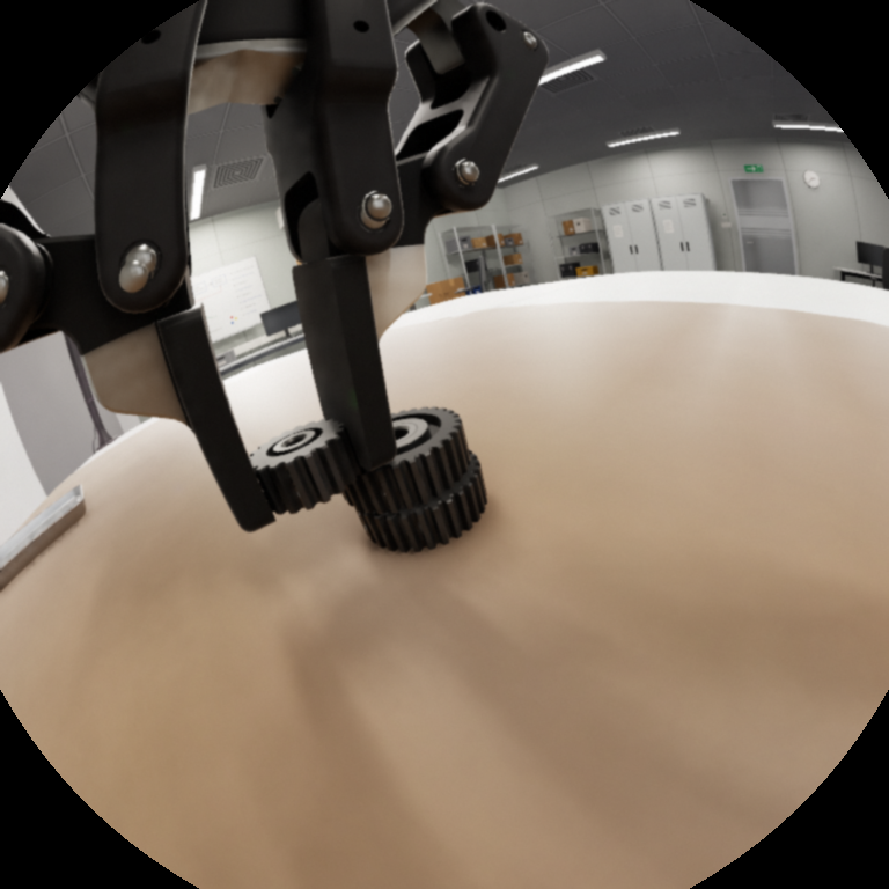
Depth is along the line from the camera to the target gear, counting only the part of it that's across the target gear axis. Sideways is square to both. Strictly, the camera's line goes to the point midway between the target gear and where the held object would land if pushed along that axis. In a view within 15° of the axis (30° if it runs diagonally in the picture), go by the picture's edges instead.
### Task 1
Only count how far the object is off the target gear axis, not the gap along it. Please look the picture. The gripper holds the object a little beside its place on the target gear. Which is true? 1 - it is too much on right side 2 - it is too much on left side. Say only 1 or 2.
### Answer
2
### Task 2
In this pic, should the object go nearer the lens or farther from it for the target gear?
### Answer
Farther
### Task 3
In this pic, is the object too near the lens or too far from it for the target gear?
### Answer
Too near
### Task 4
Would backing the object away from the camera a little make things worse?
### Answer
No
